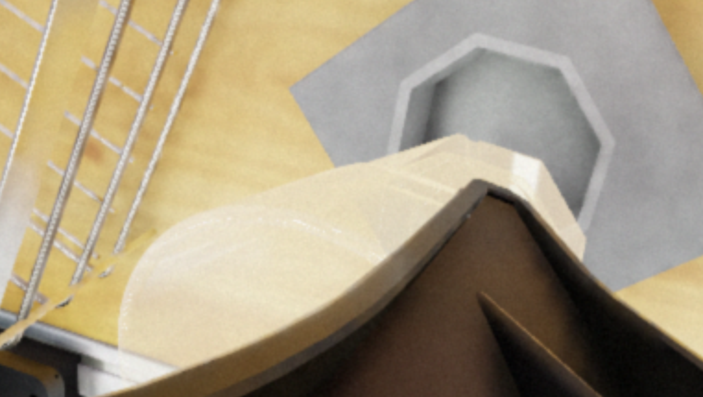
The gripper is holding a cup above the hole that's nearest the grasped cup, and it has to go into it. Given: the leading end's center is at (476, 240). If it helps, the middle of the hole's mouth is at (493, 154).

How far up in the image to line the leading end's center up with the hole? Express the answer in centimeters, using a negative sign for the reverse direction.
1.99
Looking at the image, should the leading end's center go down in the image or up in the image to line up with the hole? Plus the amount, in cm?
Up, 1.99 cm
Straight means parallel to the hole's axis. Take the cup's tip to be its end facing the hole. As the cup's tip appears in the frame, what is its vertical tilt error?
Tip tilted up
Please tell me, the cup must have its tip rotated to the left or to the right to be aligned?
To the left.
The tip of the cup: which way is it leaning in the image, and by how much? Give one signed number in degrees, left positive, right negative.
-5°
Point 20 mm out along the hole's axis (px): (478, 166)
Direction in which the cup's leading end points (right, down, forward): [0.35, -0.30, 0.89]
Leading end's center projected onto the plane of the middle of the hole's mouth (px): (501, 209)
